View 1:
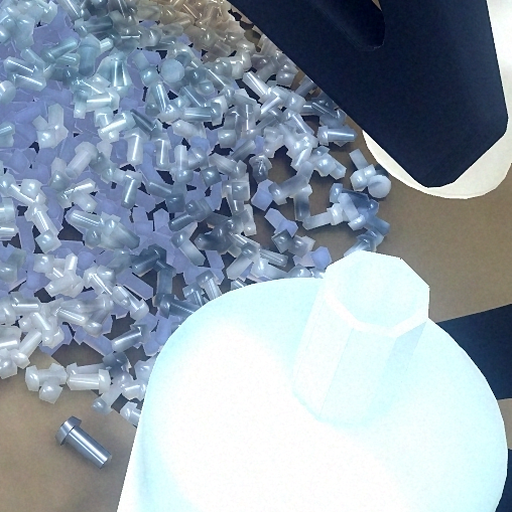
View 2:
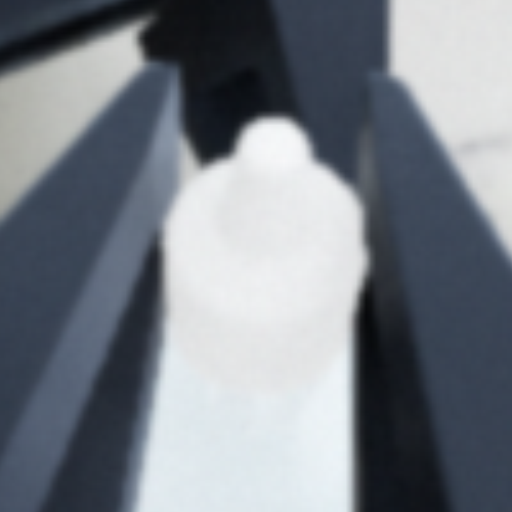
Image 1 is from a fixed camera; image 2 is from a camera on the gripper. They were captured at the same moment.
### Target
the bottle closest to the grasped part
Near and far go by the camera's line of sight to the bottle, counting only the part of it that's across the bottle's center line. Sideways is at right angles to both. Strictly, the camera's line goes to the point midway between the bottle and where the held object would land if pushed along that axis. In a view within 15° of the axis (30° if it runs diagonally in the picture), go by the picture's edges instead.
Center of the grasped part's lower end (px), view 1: (435, 142)
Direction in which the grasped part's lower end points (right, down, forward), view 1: [-0.22, 0.64, 0.74]
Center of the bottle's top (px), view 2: (276, 347)
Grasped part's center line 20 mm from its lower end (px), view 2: (260, 227)
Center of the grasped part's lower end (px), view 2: (261, 310)
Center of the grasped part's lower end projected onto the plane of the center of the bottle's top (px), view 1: (389, 263)

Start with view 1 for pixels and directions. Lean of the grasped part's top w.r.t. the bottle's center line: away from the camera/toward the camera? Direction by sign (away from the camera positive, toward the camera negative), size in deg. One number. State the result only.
+4
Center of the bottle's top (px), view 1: (377, 293)
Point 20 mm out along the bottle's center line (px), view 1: (419, 180)

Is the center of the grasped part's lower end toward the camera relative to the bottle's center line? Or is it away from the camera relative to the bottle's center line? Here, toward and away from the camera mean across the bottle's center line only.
Away

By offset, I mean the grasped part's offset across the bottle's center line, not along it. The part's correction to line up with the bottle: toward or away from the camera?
Toward
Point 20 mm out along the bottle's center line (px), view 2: (300, 286)

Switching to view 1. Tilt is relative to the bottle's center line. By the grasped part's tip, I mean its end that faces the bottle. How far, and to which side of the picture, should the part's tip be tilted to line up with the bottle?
4° to the right
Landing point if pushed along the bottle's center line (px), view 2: (239, 373)
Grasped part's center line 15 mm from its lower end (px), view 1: (482, 45)
